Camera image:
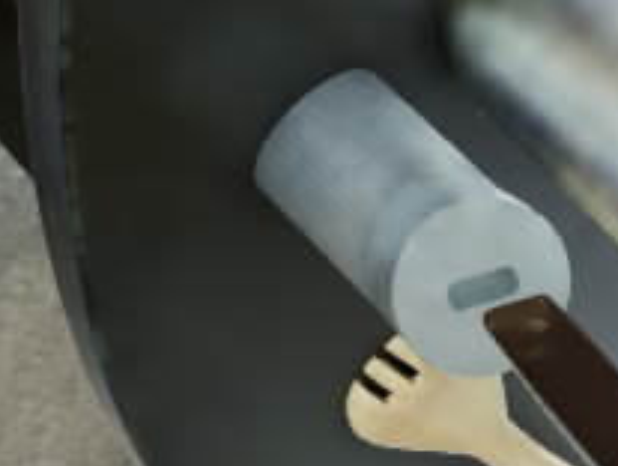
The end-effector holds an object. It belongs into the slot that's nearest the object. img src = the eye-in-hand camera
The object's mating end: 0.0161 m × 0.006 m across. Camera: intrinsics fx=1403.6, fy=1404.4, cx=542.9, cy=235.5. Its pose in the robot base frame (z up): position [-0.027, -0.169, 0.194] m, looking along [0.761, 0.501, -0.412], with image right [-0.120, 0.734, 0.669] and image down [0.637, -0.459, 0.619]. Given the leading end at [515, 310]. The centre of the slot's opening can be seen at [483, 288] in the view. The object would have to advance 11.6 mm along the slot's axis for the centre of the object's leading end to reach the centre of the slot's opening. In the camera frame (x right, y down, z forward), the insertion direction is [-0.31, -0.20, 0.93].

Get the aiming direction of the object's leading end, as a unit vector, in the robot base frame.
[0.58, 0.38, -0.72]
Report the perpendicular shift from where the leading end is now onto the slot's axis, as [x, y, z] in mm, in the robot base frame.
[-2.3, -2.7, -3.2]
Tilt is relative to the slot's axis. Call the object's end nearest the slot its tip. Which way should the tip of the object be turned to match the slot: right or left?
Left
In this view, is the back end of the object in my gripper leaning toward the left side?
Yes
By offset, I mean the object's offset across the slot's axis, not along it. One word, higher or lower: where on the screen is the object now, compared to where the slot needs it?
lower
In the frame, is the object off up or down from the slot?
down
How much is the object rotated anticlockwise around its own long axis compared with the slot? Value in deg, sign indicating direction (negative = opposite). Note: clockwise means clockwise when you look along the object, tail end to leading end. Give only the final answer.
0
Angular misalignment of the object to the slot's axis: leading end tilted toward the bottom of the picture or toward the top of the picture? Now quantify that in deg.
up, 2°
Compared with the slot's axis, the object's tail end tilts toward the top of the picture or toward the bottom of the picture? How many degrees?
down, 2°
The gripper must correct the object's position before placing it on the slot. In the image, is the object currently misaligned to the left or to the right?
To the right
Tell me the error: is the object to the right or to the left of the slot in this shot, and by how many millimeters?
To the right, 4 millimeters
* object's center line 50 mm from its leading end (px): [583, 390]
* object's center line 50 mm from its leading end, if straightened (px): [594, 379]
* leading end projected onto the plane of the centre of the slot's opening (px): [500, 298]
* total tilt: 3°
